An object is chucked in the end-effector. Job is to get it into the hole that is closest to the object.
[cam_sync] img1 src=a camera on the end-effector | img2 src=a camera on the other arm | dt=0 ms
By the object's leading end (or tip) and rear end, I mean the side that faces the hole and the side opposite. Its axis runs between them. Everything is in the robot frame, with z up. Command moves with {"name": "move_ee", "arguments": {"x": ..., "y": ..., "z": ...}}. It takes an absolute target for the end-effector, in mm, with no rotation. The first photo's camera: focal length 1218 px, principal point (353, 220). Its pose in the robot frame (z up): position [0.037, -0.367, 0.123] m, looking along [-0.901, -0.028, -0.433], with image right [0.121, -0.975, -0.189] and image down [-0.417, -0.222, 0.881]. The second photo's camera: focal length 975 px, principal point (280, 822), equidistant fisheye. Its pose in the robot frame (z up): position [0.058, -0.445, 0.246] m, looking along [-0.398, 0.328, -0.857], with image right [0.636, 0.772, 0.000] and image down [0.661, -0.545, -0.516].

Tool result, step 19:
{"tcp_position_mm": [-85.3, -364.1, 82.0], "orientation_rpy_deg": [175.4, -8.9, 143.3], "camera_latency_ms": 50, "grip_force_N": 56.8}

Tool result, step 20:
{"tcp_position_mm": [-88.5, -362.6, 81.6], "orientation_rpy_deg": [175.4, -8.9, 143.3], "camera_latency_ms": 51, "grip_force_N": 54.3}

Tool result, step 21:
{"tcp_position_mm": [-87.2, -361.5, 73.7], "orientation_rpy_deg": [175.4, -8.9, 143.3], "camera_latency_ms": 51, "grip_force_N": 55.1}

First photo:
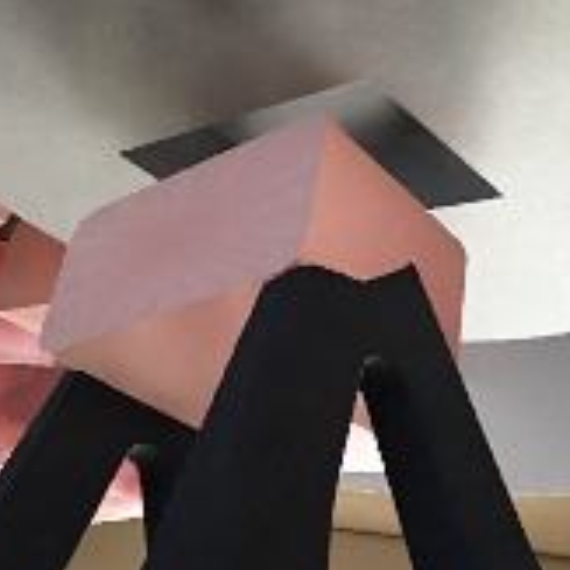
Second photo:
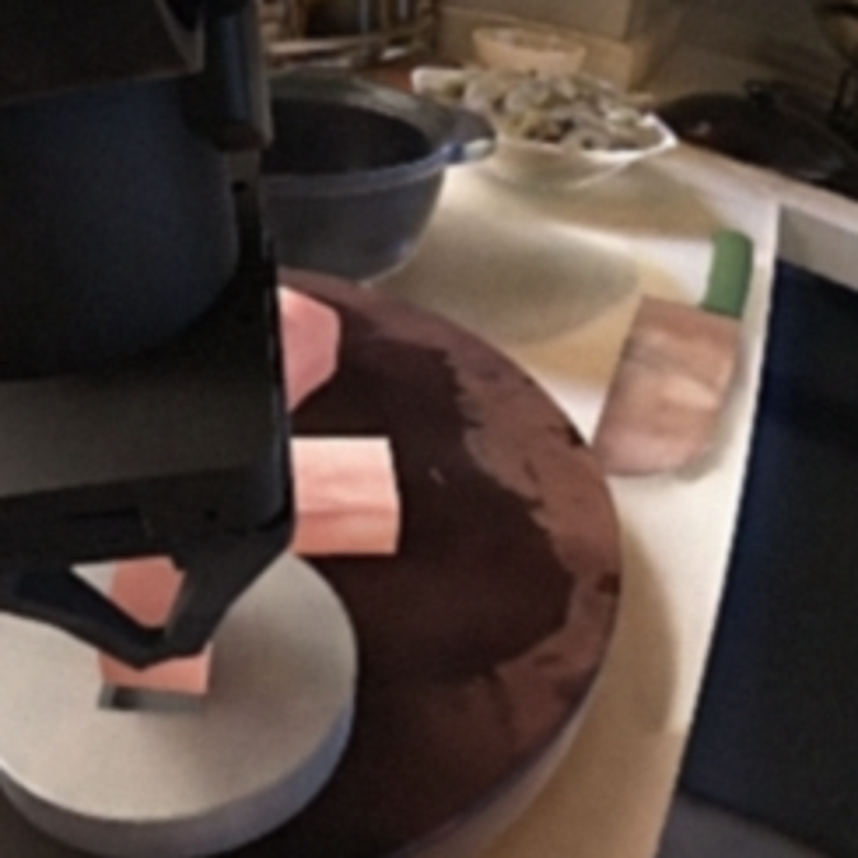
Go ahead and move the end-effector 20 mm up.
{"name": "move_ee", "arguments": {"x": -87.2, "y": -361.5, "z": 93.7}}
